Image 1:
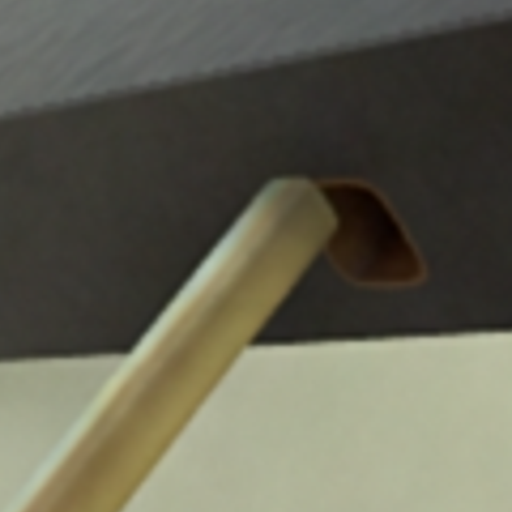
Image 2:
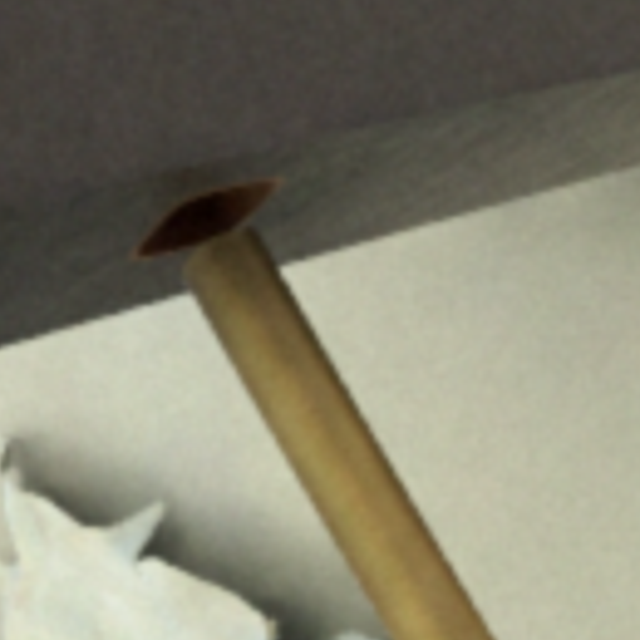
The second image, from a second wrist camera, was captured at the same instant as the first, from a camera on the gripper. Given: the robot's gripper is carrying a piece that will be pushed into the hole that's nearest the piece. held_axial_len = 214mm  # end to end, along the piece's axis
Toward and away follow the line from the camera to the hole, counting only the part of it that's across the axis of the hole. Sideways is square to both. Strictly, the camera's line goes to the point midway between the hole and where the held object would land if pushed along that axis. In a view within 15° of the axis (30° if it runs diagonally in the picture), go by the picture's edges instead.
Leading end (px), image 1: [304, 202]
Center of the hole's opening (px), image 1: [359, 234]
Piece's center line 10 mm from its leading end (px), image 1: [215, 316]
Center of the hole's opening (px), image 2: [206, 219]
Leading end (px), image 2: [216, 248]
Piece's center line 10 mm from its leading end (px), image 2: [300, 396]
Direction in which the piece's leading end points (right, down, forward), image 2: [-0.52, -0.84, 0.15]
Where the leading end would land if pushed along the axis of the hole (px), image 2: [211, 237]
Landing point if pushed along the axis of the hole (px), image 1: [310, 194]

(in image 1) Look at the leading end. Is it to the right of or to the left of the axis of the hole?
Left

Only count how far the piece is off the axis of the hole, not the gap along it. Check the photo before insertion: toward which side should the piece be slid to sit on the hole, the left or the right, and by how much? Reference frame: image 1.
The right, 3.8 mm

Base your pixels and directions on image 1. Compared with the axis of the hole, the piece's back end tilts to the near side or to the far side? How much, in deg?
Far side, 3°

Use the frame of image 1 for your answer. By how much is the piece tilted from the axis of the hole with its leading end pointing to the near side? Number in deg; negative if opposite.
3

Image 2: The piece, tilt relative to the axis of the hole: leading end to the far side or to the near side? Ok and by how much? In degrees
Far side, 1°
